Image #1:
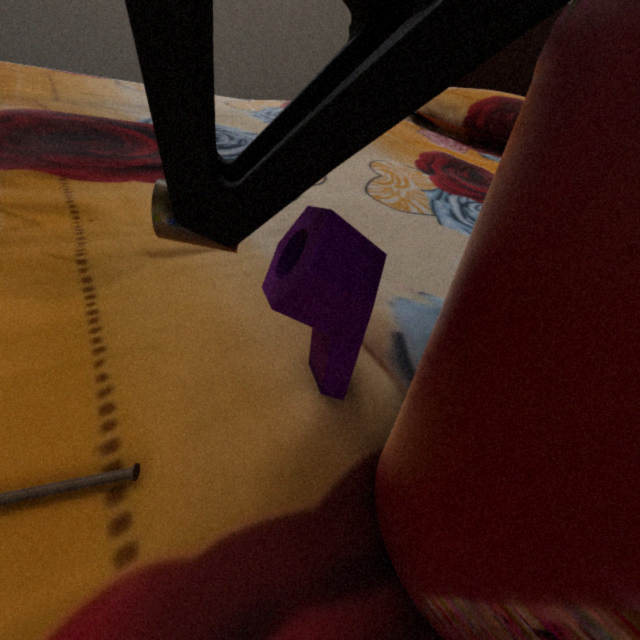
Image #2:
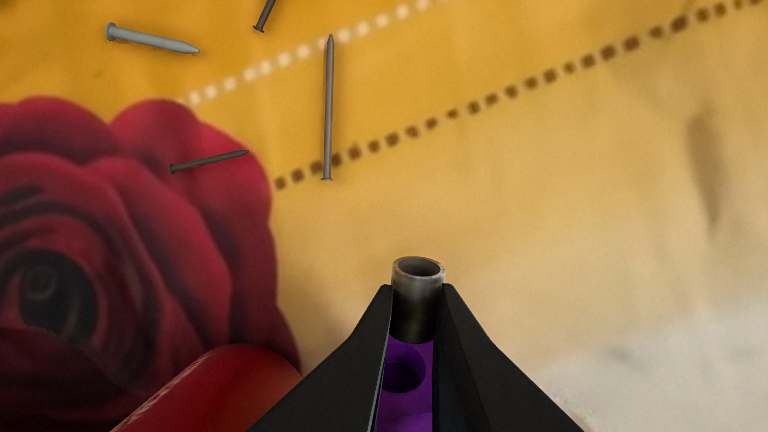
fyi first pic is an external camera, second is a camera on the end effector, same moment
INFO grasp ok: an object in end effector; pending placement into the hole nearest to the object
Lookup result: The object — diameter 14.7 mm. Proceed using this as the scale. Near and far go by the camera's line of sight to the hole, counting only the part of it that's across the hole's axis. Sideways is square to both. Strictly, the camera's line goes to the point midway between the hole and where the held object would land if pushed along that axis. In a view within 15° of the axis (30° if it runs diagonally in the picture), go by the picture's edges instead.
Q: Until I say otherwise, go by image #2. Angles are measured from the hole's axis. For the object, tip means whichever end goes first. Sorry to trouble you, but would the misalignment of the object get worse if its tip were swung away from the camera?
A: No
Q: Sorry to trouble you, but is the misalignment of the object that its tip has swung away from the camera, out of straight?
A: No
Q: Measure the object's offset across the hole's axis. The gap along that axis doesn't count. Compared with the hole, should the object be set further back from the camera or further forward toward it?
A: Further forward
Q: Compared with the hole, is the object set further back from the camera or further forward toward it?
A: Further back
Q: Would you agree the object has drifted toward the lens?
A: No
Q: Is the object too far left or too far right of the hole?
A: right
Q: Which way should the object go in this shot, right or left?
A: It should go left.
